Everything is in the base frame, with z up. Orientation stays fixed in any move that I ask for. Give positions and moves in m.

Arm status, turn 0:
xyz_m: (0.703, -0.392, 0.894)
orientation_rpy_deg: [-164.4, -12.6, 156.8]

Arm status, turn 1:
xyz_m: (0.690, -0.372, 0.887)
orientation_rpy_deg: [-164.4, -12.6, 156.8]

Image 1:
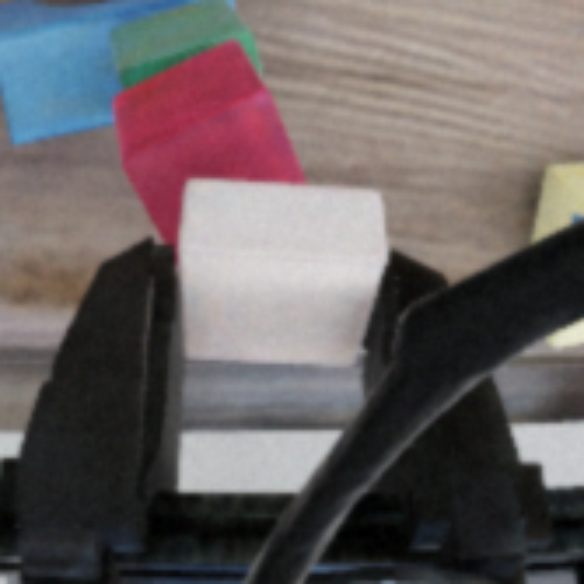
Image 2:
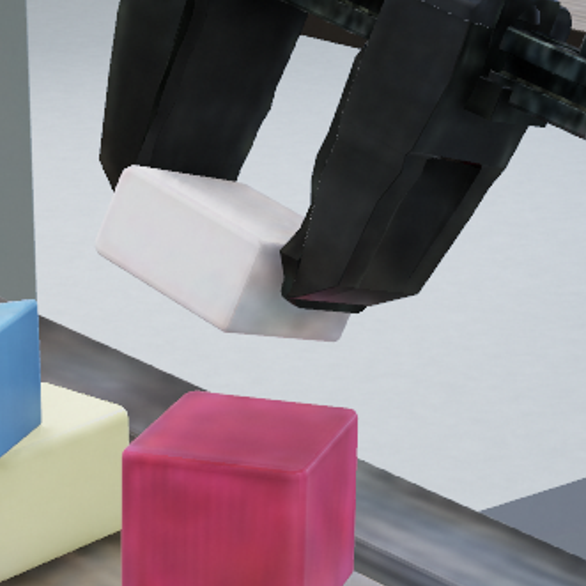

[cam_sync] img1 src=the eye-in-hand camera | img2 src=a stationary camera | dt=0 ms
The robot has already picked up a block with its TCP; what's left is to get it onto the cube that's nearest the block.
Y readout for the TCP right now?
-0.372 m
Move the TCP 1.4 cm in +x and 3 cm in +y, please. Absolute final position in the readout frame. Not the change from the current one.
(0.704, -0.342, 0.887)
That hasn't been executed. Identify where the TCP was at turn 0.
(0.703, -0.392, 0.894)
